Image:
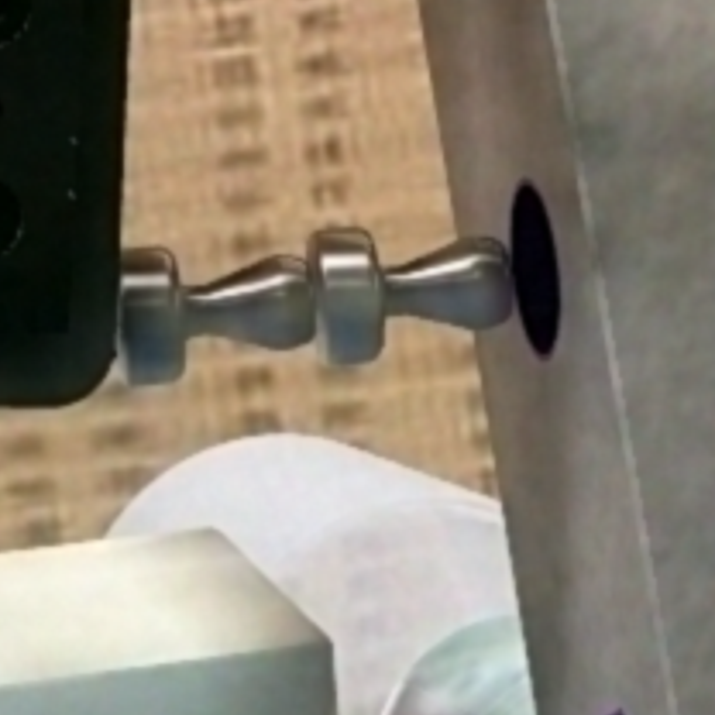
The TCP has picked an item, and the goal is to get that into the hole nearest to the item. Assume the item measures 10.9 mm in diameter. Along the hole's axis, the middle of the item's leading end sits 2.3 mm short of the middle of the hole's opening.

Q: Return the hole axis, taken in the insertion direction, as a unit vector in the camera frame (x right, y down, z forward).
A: [0.95, -0.10, 0.31]
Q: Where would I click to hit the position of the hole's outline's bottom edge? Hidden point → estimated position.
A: [544, 355]
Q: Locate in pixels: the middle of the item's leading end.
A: [508, 279]
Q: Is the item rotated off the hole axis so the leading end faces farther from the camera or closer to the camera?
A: Closer
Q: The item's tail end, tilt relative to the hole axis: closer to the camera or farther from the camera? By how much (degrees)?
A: Farther, 6°
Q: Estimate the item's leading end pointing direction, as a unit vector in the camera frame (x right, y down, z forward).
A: [0.97, -0.09, 0.20]
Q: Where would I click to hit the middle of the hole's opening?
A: [534, 269]
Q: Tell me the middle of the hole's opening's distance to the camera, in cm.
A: 36.1 cm
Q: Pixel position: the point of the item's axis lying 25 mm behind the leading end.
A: [197, 310]
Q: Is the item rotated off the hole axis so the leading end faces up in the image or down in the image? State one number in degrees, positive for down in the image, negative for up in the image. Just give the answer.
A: 1
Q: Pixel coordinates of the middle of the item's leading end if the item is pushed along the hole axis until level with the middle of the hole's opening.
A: [536, 276]
